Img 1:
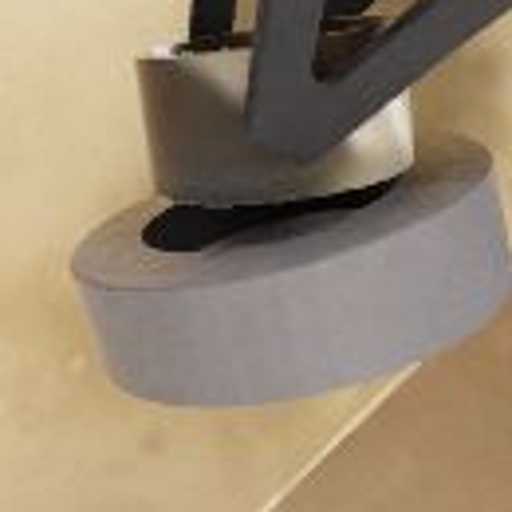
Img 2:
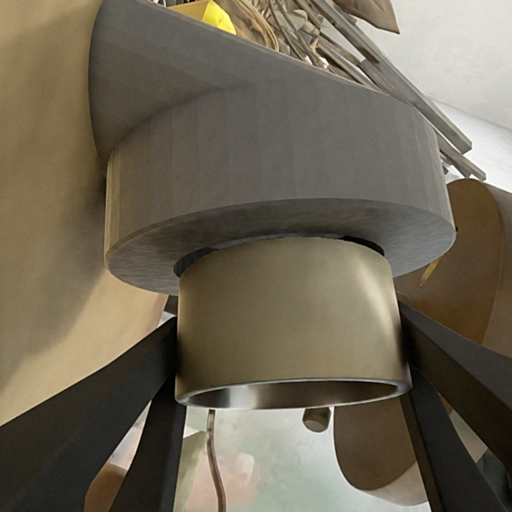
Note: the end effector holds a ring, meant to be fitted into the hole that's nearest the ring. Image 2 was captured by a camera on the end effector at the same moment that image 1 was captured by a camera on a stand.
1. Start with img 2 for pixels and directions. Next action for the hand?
Swing the ring's rear end 9° away from the camera, pivoting on its leading end. Shift the ring 1.3 mm left and 3.6 mm away from the camera. Then guide it straight in.
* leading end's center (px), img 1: (278, 173)
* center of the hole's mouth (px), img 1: (267, 200)
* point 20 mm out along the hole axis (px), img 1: (244, 113)
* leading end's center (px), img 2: (284, 283)
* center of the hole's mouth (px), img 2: (278, 267)
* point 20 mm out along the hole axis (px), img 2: (283, 339)
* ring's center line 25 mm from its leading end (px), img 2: (290, 378)
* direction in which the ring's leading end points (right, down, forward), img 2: [-0.04, -0.91, 0.42]
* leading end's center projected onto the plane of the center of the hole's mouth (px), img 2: (282, 264)
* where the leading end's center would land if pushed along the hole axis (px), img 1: (285, 196)
